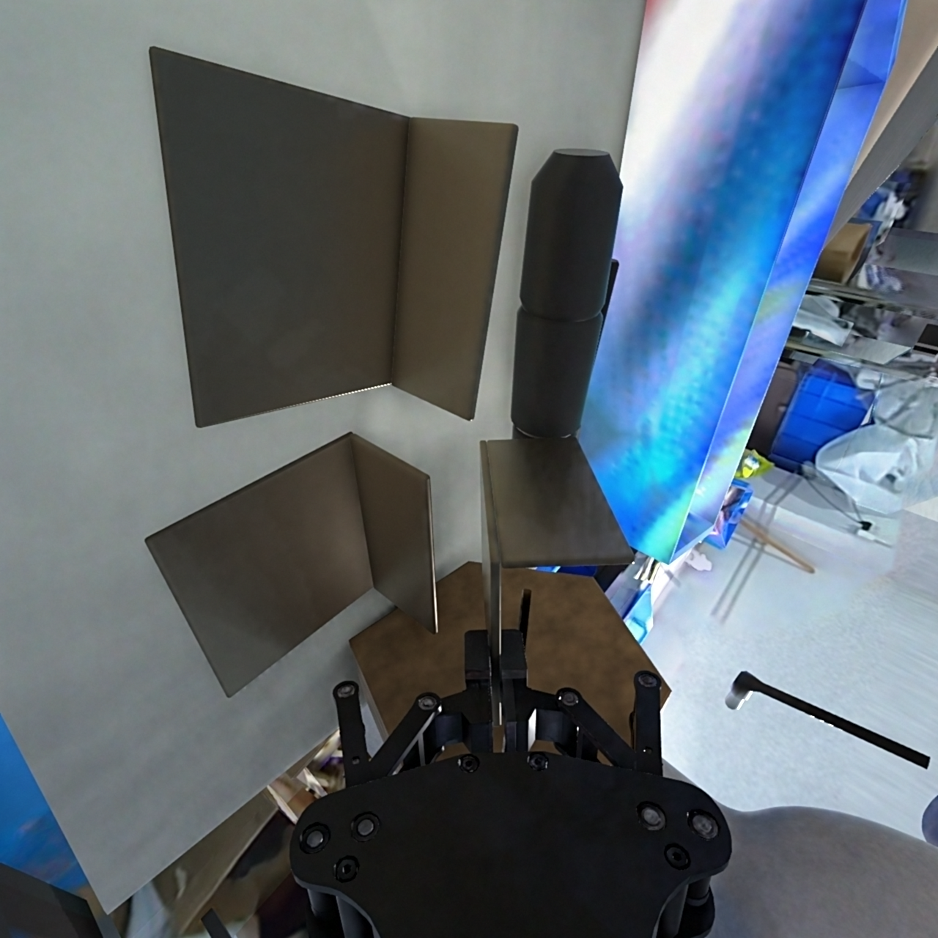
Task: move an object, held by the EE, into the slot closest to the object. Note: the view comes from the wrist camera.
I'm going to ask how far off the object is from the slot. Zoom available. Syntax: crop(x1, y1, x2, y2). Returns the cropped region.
crop(280, 310, 810, 840)
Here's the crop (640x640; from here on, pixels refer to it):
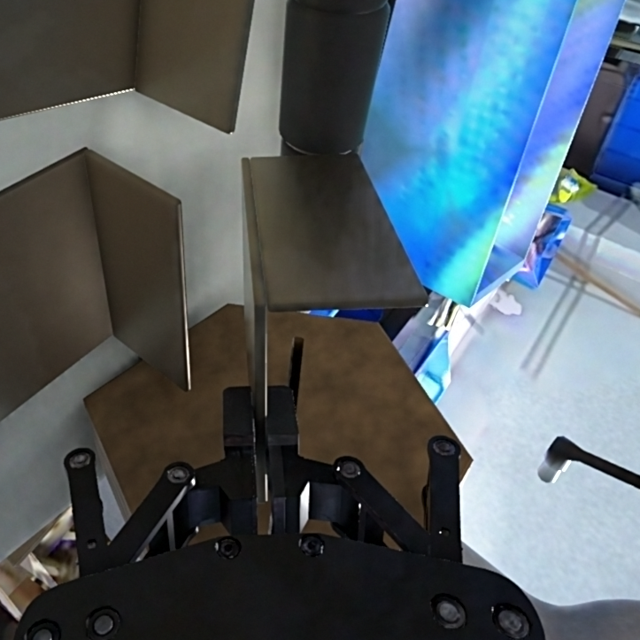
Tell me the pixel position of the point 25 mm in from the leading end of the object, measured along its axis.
(253, 338)
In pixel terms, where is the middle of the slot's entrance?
(287, 430)
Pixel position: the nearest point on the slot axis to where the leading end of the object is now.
(289, 402)
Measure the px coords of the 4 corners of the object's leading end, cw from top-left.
(244, 320), (252, 320), (266, 501), (256, 502)
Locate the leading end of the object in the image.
(253, 396)
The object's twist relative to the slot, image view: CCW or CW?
CCW
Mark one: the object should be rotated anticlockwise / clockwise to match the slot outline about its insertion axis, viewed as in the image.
clockwise
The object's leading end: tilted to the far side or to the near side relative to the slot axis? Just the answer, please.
near side
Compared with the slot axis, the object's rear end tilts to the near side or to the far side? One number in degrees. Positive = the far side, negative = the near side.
11
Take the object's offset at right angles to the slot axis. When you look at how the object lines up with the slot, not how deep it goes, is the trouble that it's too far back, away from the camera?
Yes
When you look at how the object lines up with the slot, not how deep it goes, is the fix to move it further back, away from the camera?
No
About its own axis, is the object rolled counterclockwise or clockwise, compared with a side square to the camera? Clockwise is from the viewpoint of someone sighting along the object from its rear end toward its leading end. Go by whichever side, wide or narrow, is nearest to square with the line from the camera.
counterclockwise
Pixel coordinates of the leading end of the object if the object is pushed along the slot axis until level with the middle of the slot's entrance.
(253, 423)
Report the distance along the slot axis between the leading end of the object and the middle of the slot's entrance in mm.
16.6 mm
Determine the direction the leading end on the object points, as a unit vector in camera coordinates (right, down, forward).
[0.03, 0.88, 0.47]
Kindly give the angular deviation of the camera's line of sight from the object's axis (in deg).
44
